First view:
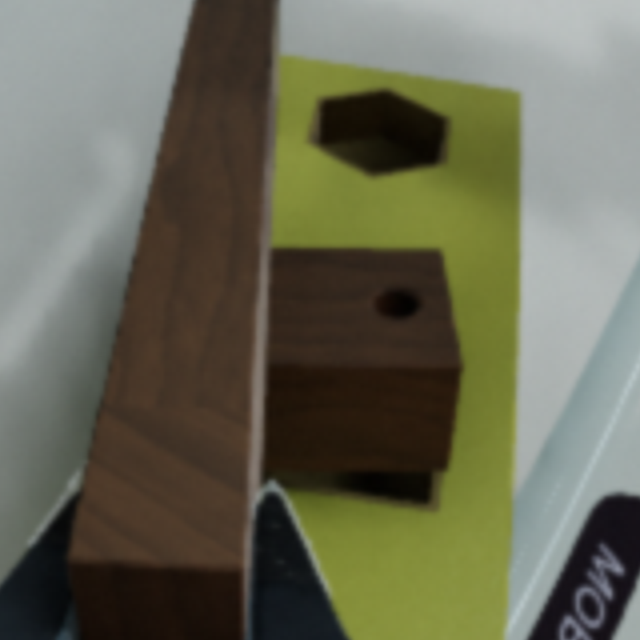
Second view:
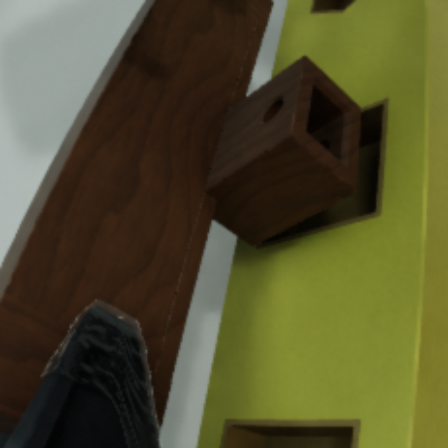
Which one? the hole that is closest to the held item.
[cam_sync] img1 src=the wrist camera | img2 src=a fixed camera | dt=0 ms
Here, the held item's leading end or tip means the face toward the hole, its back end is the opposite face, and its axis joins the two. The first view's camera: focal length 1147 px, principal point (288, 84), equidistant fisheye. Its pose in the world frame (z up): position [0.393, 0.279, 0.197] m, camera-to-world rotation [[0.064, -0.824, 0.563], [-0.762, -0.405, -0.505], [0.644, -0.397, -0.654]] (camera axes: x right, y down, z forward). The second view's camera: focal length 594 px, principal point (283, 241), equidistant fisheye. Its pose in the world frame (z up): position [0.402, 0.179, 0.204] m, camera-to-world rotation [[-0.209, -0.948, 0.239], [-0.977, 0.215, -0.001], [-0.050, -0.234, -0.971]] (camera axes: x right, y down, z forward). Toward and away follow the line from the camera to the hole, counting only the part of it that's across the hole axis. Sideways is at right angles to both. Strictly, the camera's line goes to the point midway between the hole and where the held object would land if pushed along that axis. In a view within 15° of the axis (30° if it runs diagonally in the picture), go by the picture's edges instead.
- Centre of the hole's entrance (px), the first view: (327, 408)
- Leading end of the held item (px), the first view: (333, 407)
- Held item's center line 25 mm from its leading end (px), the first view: (340, 272)
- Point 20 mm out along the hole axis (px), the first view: (340, 319)
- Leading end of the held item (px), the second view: (307, 177)
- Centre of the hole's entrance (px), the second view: (321, 174)
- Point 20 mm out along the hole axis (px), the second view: (266, 131)
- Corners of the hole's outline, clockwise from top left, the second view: (278, 145), (383, 103), (375, 212), (260, 243)
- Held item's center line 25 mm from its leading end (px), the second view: (229, 113)
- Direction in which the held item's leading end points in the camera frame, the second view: [0.70, 0.51, 0.51]
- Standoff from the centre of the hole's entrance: 5.8 mm
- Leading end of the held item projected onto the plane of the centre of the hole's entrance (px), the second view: (322, 188)
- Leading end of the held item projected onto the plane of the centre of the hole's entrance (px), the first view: (330, 431)
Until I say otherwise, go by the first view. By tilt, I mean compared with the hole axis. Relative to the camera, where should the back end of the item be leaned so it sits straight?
Toward the camera
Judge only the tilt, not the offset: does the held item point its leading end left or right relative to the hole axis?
Right
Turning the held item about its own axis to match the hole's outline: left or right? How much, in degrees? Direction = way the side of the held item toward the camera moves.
8.7° left
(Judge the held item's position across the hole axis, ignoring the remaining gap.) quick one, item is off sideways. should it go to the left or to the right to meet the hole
to the left
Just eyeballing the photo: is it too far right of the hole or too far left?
It's too far right.
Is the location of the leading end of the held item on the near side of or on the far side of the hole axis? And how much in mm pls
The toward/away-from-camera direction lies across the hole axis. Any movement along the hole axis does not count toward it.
4.6 mm to the near side
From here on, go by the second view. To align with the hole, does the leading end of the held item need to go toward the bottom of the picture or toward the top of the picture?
Up
